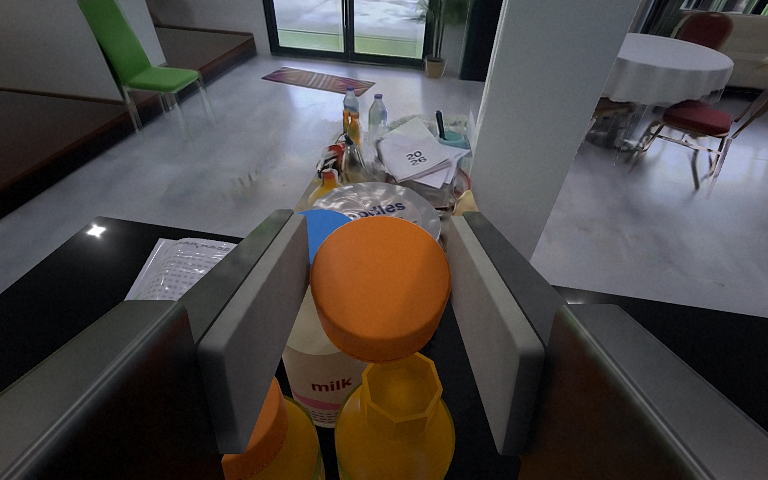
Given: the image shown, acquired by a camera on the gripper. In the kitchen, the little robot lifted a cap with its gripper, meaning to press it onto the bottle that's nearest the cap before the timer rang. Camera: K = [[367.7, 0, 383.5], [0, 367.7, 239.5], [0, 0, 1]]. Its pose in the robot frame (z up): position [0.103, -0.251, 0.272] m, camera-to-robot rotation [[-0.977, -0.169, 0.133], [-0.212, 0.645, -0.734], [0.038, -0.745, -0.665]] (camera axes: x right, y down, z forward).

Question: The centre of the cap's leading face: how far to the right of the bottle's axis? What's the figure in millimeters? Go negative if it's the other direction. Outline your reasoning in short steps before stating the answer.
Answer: Lower end at [379, 301], bottle at [401, 381]
Gap along the axis ≈ 39.0 mm
Pushed straight on, it lands at [376, 375]
Its miss has a component of 26.1 px to the left
Scale that way ≈ 3.0 px/mm
Offset = 26.1 / 3.0 = 8.7 mm
=> -8.7
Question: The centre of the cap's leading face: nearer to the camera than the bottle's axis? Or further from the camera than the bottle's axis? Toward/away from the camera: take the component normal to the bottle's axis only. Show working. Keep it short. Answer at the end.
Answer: Lower end at [379, 301], bottle at [401, 381]
Gap along the axis ≈ 39.0 mm
Pushed straight on, it lands at [376, 375]
Its miss has a component of 3.2 px further from the camera
Scale that way ≈ 2.83 px/mm
Offset = 3.2 / 2.83 = 1.1 mm
=> further
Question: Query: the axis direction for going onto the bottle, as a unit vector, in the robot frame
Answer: [0.00, 0.00, -1.00]
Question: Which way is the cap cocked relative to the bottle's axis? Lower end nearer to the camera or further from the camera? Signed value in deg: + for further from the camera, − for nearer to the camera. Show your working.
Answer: Lower end at [379, 301]
10 mm back along its center line: [380, 285]
If it were straight, that would be at [381, 275]
The difference has a component of 8.4 px nearer to the camera
At about 3.07 px/mm, that's 8.4 / 3.07 = 2.7 mm
Its tail end leans asin(2.7 / 10) = 16° that way, so its lower end points further from the camera
=> 16
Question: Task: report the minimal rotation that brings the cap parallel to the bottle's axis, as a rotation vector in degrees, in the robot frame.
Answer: [16, 3, 0]
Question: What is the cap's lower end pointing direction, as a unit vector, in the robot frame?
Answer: [0.05, -0.27, -0.96]
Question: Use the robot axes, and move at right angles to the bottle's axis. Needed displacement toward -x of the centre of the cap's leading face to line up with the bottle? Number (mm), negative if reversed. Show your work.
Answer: Move to the right ≈ 8.7 mm, along [-0.99, -0.11, 0.00]
Move further from the camera ≈ -1.1 mm, along [0.11, -0.99, 0.00]
x: 8.7 × -0.99 + -1.1 × 0.11 = -8.7 mm
=> 8.7
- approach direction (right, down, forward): [-0.04, 0.75, 0.67]
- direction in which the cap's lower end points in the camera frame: [-0.03, 0.53, 0.84]
